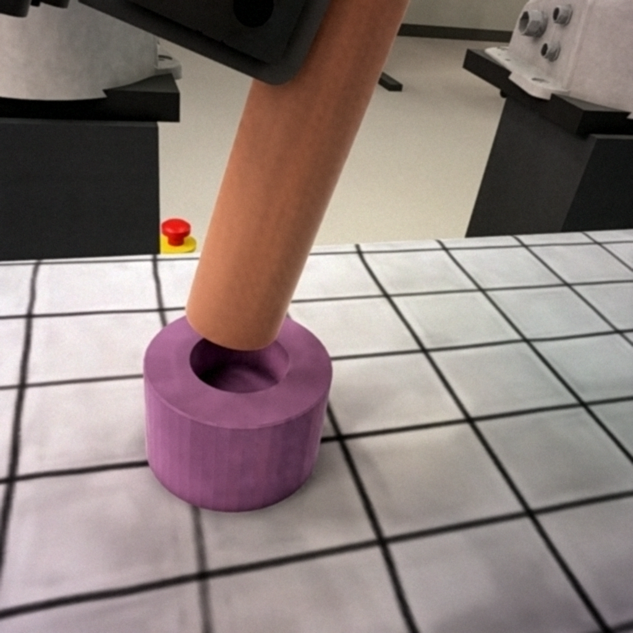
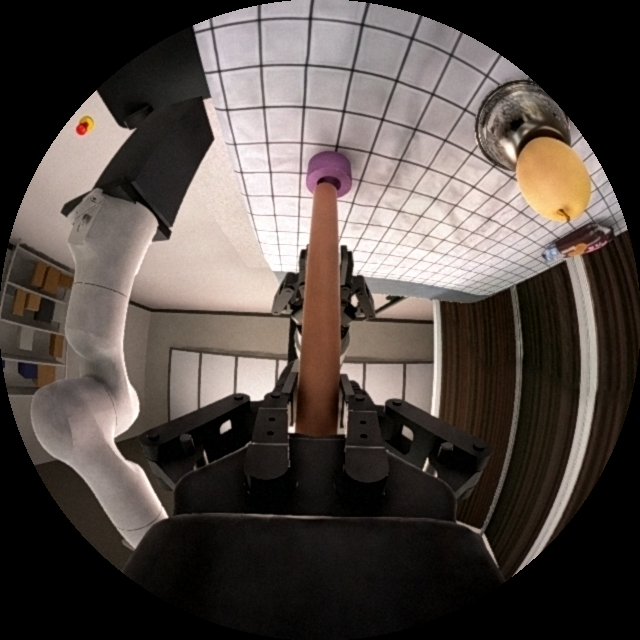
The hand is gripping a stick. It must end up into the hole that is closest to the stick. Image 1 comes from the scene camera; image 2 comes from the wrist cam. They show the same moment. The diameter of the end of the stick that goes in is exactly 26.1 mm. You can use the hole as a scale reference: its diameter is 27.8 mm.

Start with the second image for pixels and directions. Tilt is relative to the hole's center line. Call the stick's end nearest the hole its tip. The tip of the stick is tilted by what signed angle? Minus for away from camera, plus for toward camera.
-13°
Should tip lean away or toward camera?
toward
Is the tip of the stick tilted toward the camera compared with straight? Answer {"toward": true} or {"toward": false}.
{"toward": false}
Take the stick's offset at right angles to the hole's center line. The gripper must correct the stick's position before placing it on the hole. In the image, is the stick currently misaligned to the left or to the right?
To the left
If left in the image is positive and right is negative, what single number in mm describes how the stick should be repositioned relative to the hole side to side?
-4 mm
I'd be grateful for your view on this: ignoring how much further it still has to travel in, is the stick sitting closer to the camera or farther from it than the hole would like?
farther
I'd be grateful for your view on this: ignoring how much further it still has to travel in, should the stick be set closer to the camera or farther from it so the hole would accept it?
closer
